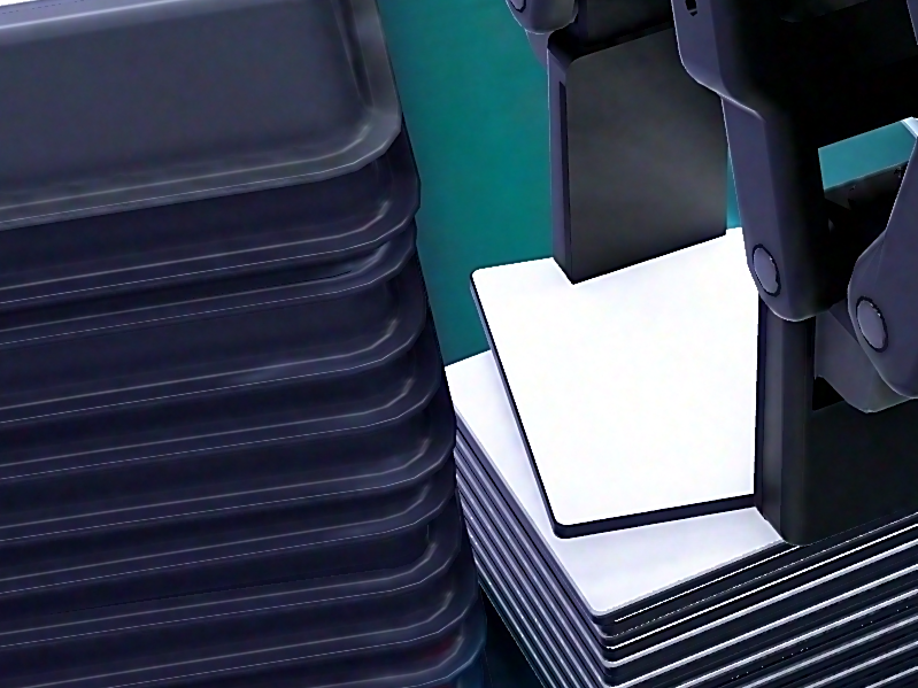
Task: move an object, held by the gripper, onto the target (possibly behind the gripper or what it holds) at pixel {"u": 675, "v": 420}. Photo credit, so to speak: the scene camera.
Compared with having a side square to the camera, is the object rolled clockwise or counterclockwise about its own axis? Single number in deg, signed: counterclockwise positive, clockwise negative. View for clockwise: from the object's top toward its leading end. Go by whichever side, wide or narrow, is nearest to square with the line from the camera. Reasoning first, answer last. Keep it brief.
Across its leading end, its midline runs from (509, 405) to (870, 346)
Square to the camera, that would run from (505, 369) to (880, 382)
So it's rolled about 17° counterclockwise
Answer: 17
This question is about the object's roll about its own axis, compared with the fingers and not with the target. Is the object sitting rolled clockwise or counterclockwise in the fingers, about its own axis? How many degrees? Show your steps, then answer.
Across its leading end, its midline runs from (509, 405) to (870, 346)
Square in the fingers, that would run from (523, 432) to (852, 320)
So it's rolled about 13° clockwise
Answer: Clockwise, 13°
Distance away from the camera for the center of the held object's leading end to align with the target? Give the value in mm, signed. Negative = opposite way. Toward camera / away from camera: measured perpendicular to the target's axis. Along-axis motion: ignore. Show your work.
Leading end at (690, 375), target at (675, 420)
Gap along the axis ≈ 4.3 mm
Pushed straight on, it lands at (693, 401)
Its miss has a component of 18.3 px farther from the camera
Scale that way ≈ 5.63 px/mm
Offset = 18.3 / 5.63 = 3.3 mm
Answer: -3.3
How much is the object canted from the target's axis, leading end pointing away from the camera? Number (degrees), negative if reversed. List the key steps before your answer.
Leading end at (690, 375)
10 mm back along its center line: (692, 313)
If it were straight, that would be at (685, 314)
The difference has a component of 0.9 px farther from the camera
At about 5.54 px/mm, that's 0.9 / 5.54 = 0.2 mm
Its top leans asin(0.2 / 10) = 1° that way, so its leading end points closer to the camera
Answer: -1
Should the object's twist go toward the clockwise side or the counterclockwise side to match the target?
counterclockwise
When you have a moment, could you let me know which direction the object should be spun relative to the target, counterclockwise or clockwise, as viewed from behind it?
Counterclockwise
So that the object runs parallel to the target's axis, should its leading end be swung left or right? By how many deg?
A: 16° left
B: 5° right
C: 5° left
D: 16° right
B
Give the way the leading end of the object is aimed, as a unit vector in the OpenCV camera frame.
[0.06, 0.77, 0.63]
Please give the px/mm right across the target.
8.3
